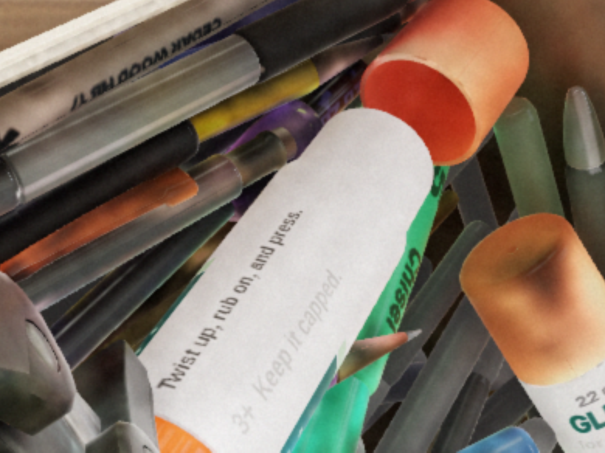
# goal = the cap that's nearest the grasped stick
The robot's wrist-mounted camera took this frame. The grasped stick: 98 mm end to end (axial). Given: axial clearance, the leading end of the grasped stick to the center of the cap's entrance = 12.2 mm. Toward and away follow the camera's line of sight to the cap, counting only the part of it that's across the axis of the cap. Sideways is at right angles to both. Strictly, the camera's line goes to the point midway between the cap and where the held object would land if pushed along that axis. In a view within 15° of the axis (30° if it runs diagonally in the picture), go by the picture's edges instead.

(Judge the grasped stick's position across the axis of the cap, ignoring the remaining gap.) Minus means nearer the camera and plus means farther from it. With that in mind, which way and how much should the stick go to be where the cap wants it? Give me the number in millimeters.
-5.4 mm

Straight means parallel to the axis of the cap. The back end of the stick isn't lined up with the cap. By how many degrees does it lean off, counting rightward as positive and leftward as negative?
+3°

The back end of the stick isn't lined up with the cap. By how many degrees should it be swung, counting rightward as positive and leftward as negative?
-3°

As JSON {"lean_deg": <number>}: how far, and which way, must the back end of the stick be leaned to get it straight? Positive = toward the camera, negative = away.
{"lean_deg": -10}

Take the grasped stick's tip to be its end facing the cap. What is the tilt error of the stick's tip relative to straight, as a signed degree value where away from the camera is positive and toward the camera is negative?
+10°
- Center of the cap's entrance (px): (418, 112)
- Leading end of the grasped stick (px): (374, 161)
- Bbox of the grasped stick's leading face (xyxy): [318, 108, 433, 213]
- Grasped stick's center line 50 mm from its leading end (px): (258, 334)
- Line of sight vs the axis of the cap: 46 degrees
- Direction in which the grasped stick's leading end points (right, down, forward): [0.37, -0.47, 0.80]
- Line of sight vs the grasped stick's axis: 40 degrees
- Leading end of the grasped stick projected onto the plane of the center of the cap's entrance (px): (404, 124)
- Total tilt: 11 degrees
